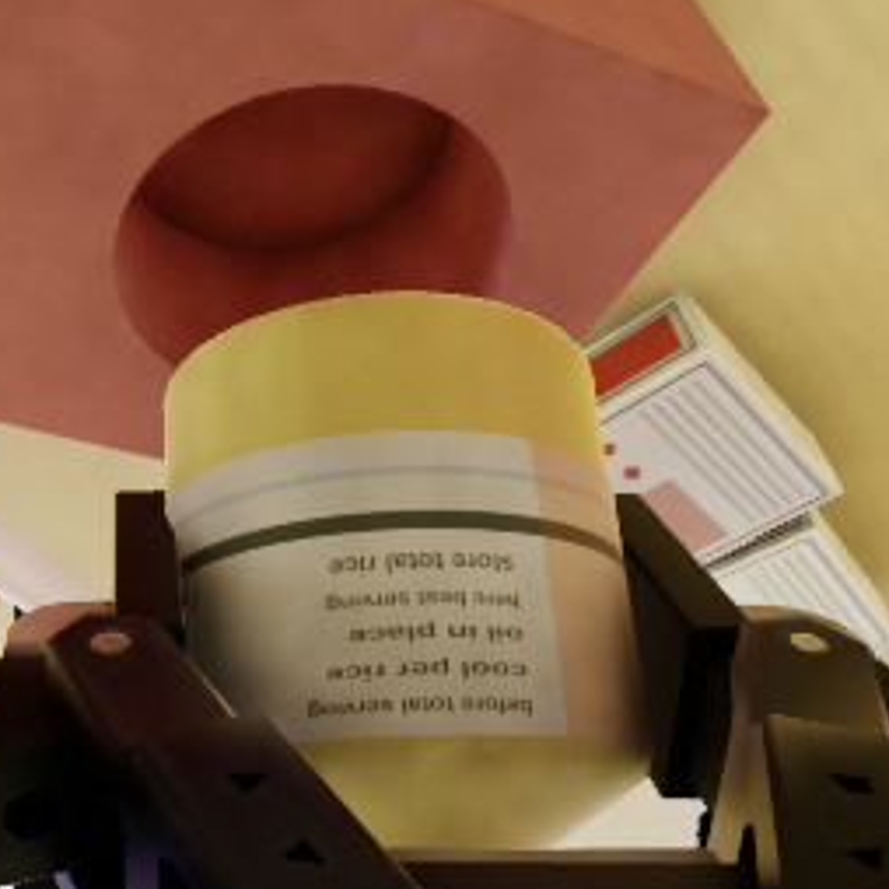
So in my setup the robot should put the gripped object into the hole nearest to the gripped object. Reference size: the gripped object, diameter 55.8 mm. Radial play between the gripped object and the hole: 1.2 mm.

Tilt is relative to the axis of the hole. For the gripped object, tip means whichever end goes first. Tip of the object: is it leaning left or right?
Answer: Right.
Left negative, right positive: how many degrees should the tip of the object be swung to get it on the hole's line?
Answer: -8°
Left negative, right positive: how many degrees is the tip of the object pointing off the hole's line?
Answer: 8°
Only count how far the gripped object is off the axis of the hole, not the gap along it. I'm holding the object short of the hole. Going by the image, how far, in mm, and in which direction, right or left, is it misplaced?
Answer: 4.1 mm, right
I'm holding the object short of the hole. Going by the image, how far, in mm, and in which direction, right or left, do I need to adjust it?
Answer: 4.1 mm, left
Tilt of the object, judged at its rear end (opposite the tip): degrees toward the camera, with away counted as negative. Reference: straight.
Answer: -19°
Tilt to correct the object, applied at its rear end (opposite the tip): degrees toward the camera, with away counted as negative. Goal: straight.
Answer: 19°
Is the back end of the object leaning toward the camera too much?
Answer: No
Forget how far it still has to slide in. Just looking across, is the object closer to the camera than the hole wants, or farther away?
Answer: farther away
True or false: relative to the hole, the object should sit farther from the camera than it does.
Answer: False
